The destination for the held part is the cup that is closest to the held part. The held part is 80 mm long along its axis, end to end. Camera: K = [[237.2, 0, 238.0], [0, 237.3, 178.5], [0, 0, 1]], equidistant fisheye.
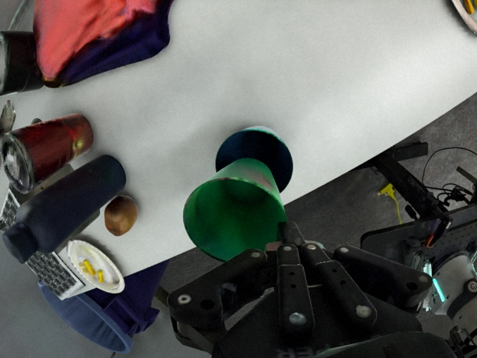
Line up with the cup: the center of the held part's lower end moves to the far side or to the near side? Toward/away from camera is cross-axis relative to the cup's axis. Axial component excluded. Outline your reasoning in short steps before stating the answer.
Leading end at (248, 181), cup at (253, 167)
Gap along the axis ≈ 0.8 mm
Pushed straight in, it lands at (248, 181)
Its miss has a component of 14.5 px to the far side
Scale that way ≈ 0.89 px/mm
Offset = 14.5 / 0.89 = 16.3 mm
So: near side
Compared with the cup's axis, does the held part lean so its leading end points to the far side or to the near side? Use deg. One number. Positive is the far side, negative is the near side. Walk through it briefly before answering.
If it were straight, the held part would be seen about 27° from end-on
It's seen about 26° from end-on
Its rear end leans 27 - 26 = 1° to the near side, so its leading end points to the far side
So: +1
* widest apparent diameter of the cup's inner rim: 76 px
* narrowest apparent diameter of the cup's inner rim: 70 px
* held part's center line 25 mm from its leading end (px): (244, 192)
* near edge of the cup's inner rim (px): (263, 131)
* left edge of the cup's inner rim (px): (216, 157)
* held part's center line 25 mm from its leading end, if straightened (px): (245, 193)
